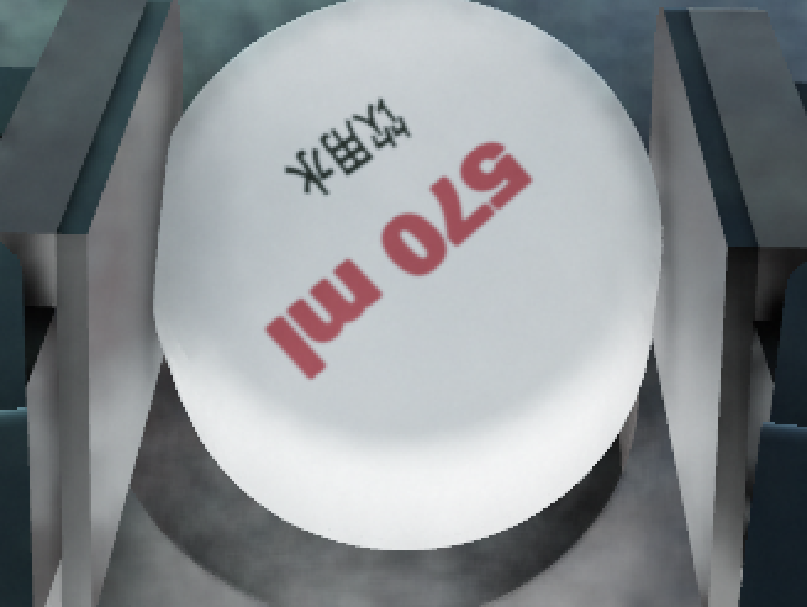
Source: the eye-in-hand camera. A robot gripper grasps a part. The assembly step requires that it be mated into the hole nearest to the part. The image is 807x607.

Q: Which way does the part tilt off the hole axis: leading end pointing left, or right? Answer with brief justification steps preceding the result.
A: Leading end at (410,314)
10 mm back along its center line: (404,259)
If it were straight, that would be at (419,228)
The difference has a component of 12.5 px left
At about 15.41 px/mm, that's 12.5 / 15.41 = 0.8 mm
Its back end leans asin(0.8 / 10) = 5° that way, so its leading end points right
Final answer: right
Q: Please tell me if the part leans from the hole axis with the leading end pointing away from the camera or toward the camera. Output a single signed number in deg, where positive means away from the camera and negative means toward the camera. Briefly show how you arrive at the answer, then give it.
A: Leading end at (410,314)
10 mm back along its center line: (404,259)
If it were straight, that would be at (419,228)
The difference has a component of 29.7 px toward the camera
At about 13.09 px/mm, that's 29.7 / 13.09 = 2.3 mm
Its back end leans asin(2.3 / 10) = 13° that way, so its leading end points away from the camera
Final answer: 13
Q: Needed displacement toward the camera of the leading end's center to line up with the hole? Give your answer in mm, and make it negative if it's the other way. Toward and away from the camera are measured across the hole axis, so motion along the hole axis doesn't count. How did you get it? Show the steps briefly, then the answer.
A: Leading end at (410,314), hole at (373,370)
Gap along the axis ≈ 5.7 mm
Pushed straight in, it lands at (406,360)
Its miss has a component of 12.7 px away from the camera
Scale that way ≈ 12.79 px/mm
Offset = 12.7 / 12.79 = 1.0 mm
Final answer: 1.0
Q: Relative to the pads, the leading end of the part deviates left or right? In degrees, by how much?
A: right, 2 deg
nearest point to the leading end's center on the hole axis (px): (377,324)
